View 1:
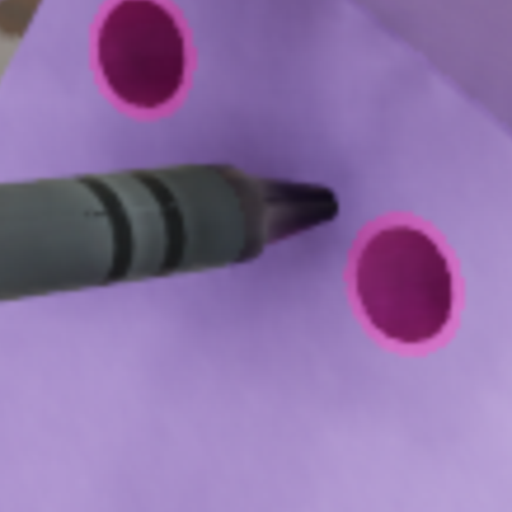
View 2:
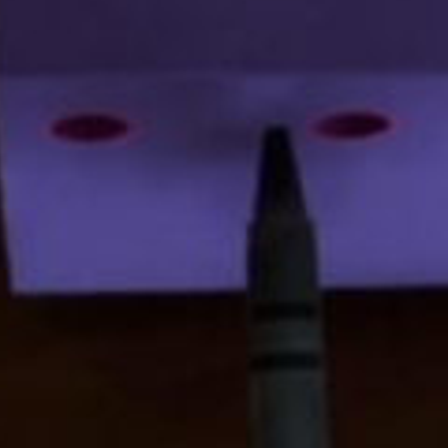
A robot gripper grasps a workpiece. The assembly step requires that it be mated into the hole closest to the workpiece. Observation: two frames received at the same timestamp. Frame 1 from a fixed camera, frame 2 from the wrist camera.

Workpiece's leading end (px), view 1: (327, 202)
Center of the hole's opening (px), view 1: (404, 286)
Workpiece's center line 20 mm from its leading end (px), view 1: (157, 226)
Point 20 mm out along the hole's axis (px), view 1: (240, 311)
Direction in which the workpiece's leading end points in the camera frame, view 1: [0.55, 0.00, 0.83]
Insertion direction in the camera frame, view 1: [0.54, 0.02, 0.84]
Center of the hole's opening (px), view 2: (351, 126)
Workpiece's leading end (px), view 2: (276, 125)
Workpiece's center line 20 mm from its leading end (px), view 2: (283, 292)
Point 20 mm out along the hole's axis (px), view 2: (363, 290)
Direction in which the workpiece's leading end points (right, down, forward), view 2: [-0.05, -0.96, 0.27]
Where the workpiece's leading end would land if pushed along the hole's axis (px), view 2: (276, 123)
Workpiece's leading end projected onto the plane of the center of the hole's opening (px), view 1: (329, 202)
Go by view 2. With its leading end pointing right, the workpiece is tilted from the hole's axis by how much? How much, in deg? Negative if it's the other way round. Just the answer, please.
+1
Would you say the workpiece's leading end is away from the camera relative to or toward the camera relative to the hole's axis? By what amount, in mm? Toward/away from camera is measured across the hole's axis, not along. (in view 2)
Toward, 2.6 mm
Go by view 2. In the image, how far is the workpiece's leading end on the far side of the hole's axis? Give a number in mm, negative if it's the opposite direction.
-2.6
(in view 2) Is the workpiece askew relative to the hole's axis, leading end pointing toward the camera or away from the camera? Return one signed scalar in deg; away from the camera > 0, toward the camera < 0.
-1
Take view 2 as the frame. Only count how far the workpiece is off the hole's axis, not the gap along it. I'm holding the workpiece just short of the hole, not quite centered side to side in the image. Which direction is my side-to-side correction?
Rightward.
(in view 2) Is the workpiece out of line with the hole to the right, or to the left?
left
